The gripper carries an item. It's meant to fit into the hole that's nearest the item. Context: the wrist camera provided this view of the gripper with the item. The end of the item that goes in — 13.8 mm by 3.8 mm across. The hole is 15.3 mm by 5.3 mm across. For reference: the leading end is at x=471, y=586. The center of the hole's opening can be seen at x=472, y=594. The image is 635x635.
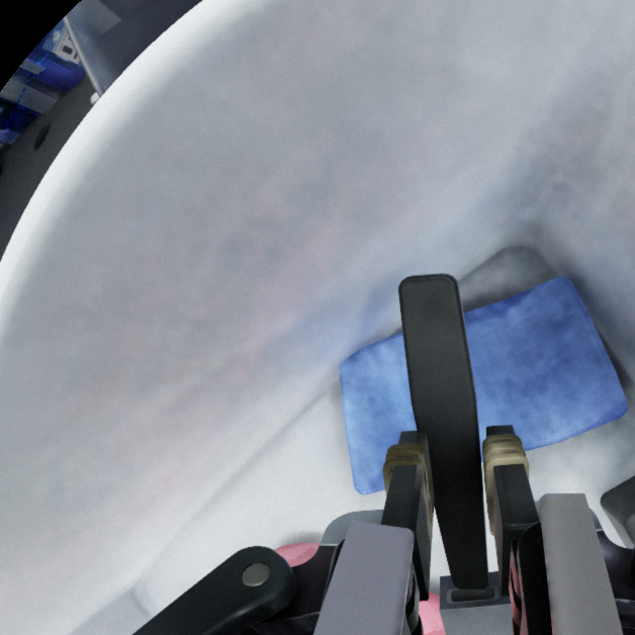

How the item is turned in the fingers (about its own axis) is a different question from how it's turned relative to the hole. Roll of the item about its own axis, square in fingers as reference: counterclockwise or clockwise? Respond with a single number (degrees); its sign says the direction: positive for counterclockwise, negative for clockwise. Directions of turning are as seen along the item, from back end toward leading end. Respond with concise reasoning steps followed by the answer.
Across its leading end, its midline runs from x=455, y=585 to x=488, y=586
Square in the fingers, that would run from x=455, y=587 to x=488, y=584
So it's rolled about 7° clockwise
Final answer: -7
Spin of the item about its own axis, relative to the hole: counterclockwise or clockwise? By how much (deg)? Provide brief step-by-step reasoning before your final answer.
Across its leading end, its midline runs from x=455, y=585 to x=488, y=586
Matched to the hole, that would run from x=455, y=587 to x=488, y=584
So it's rolled about 7° clockwise
Final answer: 7 degrees clockwise
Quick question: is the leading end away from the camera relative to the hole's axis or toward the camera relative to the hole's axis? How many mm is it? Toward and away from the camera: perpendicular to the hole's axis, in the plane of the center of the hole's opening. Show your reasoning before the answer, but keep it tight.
Leading end at x=471, y=586, hole at x=472, y=594
Gap along the axis ≈ 1.7 mm
Pushed straight in, it lands at x=472, y=589
Its miss has a component of 5.5 px away from the camera
Scale that way ≈ 2.19 px/mm
Offset = 5.5 / 2.19 = 2.5 mm
Final answer: 2.5 mm away
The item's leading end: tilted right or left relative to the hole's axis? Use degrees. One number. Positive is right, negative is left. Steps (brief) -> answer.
Leading end at x=471, y=586
50 mm back along its center line: x=456, y=479
If it were straight, that would be at x=455, y=477
The difference has a component of 0.5 px right
At about 3.66 px/mm, that's 0.5 / 3.66 = 0.1 mm
Its back end leans asin(0.1 / 50) = 0° that way
Final answer: 0
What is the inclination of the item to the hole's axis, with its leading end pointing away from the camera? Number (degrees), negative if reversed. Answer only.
1
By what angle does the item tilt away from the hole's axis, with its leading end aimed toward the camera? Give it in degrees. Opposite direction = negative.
-1
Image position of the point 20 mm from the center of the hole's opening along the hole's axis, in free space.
x=467, y=559
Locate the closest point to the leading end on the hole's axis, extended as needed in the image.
x=472, y=591
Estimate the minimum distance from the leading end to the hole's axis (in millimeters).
2.5
